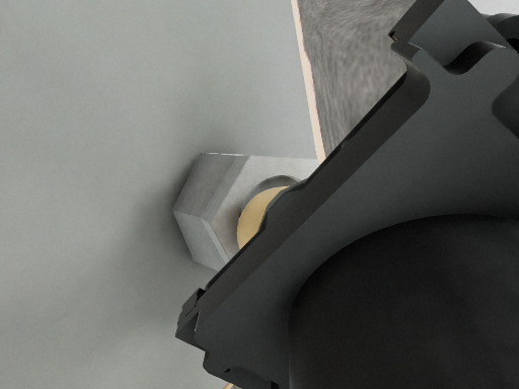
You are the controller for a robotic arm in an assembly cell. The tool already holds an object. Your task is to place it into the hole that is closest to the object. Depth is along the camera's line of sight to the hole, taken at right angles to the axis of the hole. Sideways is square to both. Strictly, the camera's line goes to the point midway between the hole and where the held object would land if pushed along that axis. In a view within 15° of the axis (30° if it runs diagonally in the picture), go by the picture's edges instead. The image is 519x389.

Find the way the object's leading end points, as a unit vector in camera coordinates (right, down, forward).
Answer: [-0.38, -0.10, 0.92]
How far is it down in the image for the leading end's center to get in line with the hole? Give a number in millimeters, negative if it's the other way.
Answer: -6.3
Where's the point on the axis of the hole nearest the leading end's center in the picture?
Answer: x=286, y=223
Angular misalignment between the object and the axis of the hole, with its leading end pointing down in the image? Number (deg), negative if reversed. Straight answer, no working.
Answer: -1
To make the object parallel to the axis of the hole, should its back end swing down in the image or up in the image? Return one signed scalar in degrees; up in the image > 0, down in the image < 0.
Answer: 1
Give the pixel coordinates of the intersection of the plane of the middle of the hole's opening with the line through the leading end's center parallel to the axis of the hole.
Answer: x=273, y=228
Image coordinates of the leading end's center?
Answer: x=276, y=229
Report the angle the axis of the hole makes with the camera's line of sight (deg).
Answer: 28
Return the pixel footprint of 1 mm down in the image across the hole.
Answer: 1.4
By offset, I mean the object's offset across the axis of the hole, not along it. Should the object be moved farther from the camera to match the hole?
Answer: Yes
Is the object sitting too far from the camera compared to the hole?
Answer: No
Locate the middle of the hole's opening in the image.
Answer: x=282, y=222
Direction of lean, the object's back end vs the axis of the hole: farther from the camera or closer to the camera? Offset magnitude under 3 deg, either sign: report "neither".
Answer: neither
